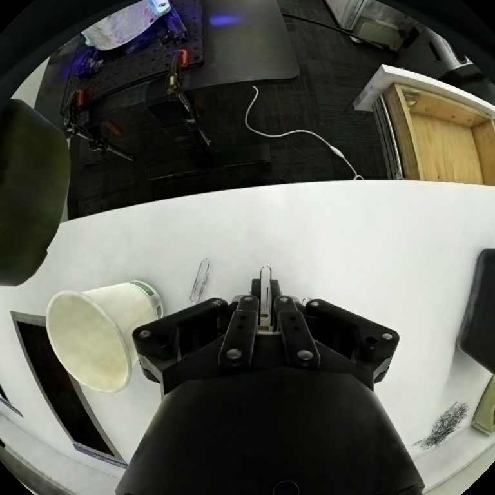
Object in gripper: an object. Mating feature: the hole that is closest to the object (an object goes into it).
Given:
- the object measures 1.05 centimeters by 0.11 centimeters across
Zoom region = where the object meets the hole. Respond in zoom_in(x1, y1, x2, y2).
zoom_in(210, 250, 310, 350)
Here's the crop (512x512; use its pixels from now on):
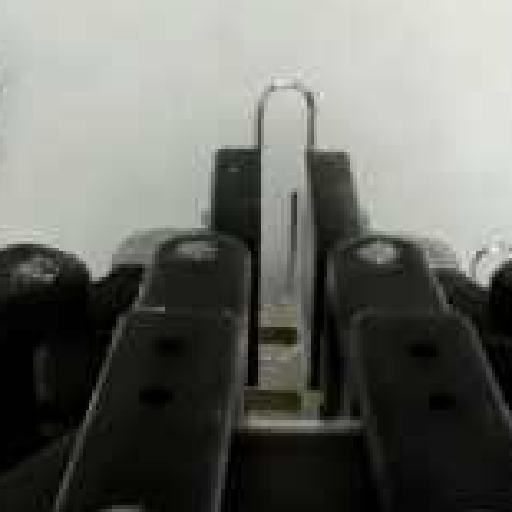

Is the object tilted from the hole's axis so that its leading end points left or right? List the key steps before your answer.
Leading end at (275, 364)
30 mm back along its center line: (280, 198)
If it were straight, that would be at (293, 209)
The difference has a component of 14.0 px left
At about 6.49 px/mm, that's 14.0 / 6.49 = 2.2 mm
Its rear end leans asin(2.2 / 30) = 4° that way, so its leading end points right
=> right

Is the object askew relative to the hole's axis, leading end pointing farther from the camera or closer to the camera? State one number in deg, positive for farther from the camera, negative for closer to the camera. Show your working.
If it were straight, the object would be seen about 53° from end-on
It's seen about 59° from end-on
Its rear end leans 59 - 53 = 6° farther from the camera, so its leading end points closer to the camera
=> -6

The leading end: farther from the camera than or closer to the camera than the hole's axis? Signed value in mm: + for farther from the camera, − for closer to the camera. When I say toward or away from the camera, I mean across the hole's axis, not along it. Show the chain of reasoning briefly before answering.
Leading end at (275, 364), hole at (258, 399)
Gap along the axis ≈ 7.2 mm
Pushed straight in, it lands at (271, 398)
Its miss has a component of 2.6 px farther from the camera
Scale that way ≈ 3.66 px/mm
Offset = 2.6 / 3.66 = 0.7 mm
=> 0.7

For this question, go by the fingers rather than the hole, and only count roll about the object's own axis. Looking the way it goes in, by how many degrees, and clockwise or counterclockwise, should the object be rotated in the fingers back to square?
It should be rotated 11° clockwise back to square.

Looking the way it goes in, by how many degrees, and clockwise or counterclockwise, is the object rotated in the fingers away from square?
It's rotated 11° counterclockwise away from square.

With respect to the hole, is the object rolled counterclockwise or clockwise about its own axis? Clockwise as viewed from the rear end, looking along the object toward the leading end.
counterclockwise

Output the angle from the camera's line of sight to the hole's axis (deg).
51

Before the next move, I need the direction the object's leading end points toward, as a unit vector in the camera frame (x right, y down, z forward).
[0.00, 0.98, 0.21]
